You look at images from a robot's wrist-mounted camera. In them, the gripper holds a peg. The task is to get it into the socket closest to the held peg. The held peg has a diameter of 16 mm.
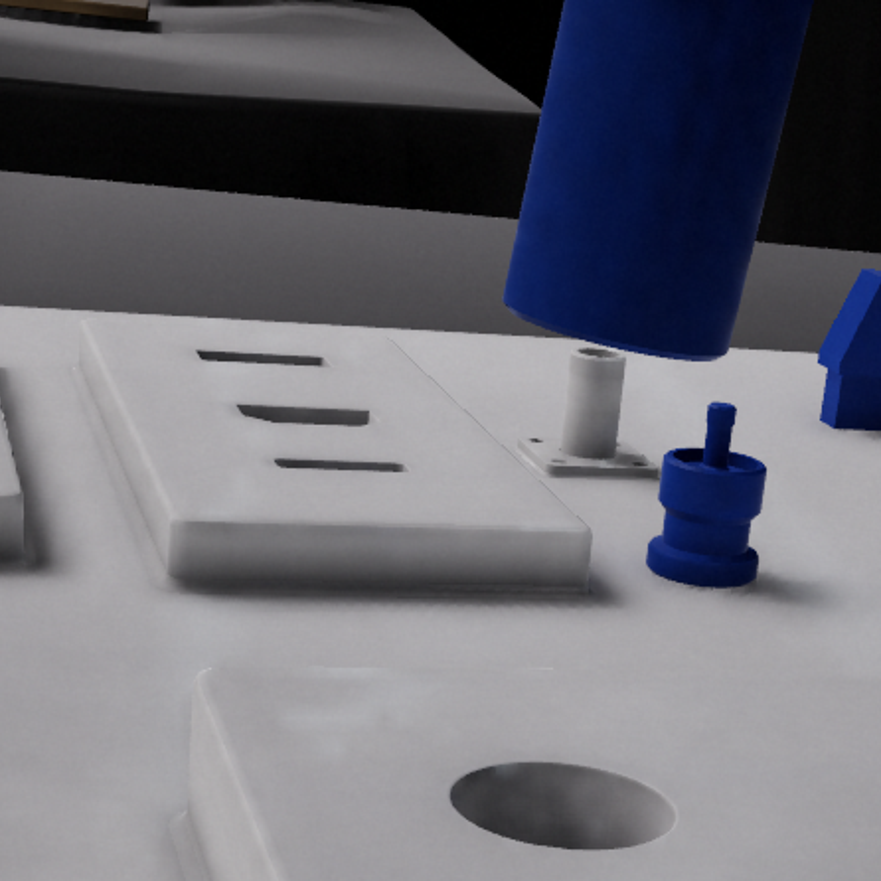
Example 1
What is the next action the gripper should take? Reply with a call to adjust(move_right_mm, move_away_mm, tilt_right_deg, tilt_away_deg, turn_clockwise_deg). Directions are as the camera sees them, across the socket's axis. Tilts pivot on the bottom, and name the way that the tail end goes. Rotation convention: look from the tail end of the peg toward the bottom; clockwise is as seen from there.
adjust(0.1, -0.4, -6, -2, 0)
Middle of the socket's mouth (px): (563, 802)
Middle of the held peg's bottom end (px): (614, 332)
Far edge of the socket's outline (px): (568, 762)
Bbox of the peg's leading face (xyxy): [501, 301, 725, 363]
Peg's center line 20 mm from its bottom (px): (680, 36)
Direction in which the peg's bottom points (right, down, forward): [-0.23, 0.92, 0.32]
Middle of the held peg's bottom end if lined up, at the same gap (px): (616, 333)
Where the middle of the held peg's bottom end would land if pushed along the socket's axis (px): (561, 800)
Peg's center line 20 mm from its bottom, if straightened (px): (647, 30)
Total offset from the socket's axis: 0.4 mm
